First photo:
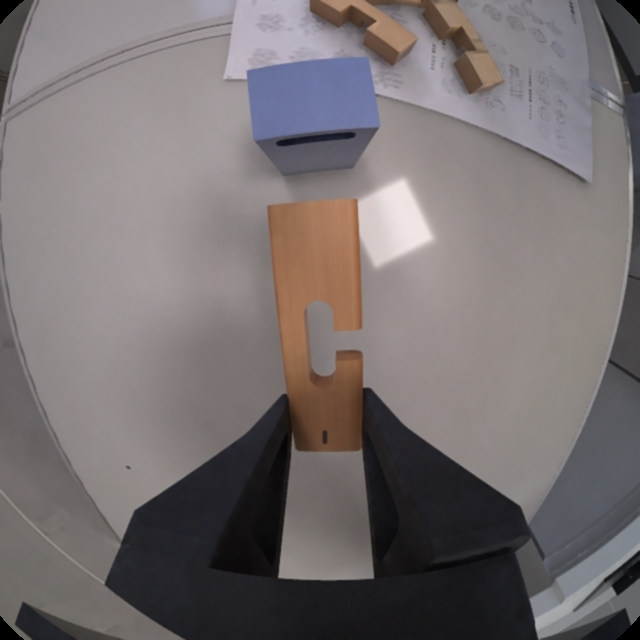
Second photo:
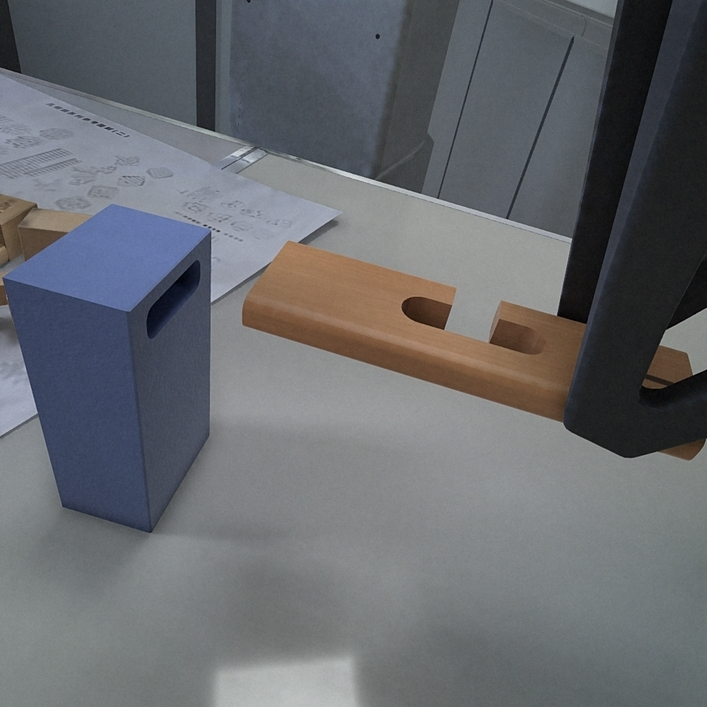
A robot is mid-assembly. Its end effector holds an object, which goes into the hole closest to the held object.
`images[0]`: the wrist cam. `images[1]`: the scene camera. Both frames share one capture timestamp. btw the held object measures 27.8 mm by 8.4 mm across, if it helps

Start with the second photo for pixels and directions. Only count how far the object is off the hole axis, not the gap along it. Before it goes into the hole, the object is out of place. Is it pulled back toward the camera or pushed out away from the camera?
Pulled back
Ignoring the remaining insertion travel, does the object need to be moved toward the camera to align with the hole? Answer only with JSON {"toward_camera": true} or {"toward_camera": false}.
{"toward_camera": false}
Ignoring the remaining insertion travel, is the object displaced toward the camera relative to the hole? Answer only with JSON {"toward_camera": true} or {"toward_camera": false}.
{"toward_camera": true}
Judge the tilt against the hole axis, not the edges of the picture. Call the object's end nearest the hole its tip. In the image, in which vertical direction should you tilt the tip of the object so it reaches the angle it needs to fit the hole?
Down
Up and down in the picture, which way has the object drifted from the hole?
Up
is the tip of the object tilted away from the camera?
yes
